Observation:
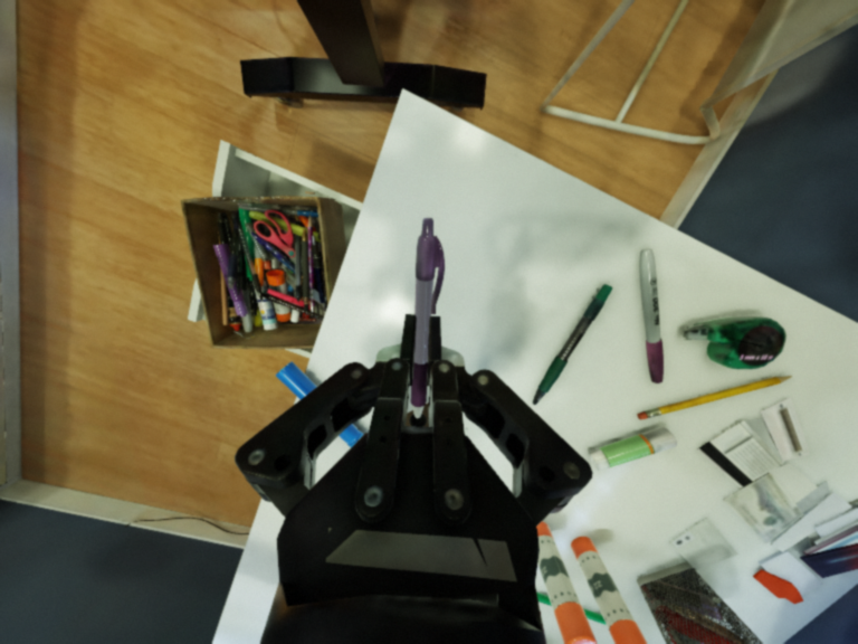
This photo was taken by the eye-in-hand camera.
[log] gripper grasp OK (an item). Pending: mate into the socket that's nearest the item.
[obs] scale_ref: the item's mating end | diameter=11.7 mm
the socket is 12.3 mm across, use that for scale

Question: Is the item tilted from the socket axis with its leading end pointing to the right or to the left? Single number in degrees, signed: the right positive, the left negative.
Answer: 0
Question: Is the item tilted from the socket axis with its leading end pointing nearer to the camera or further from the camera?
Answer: nearer
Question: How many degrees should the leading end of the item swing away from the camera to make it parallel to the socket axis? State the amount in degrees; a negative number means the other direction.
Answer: 12
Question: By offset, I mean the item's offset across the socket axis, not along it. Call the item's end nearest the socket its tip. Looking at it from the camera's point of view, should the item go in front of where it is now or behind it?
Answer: behind
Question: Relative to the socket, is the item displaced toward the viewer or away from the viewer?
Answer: Toward the viewer
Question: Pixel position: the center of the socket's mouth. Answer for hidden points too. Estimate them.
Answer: x=418, y=420
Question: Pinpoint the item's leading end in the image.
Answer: x=417, y=416
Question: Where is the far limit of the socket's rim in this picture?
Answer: x=418, y=413
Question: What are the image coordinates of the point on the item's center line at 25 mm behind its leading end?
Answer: x=418, y=391
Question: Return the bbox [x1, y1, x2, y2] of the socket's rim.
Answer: [410, 413, 425, 427]
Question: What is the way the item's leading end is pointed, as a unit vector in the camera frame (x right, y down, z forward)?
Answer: [-0.06, 0.87, 0.49]
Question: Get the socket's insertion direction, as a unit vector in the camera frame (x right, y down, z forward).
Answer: [-0.05, 0.75, 0.66]
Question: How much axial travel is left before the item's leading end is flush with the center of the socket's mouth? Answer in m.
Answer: 0.0151 m
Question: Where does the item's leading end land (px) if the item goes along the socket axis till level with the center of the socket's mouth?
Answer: x=417, y=426
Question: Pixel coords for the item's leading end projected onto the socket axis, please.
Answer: x=418, y=410
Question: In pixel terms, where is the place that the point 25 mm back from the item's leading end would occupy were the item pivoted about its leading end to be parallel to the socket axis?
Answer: x=418, y=397
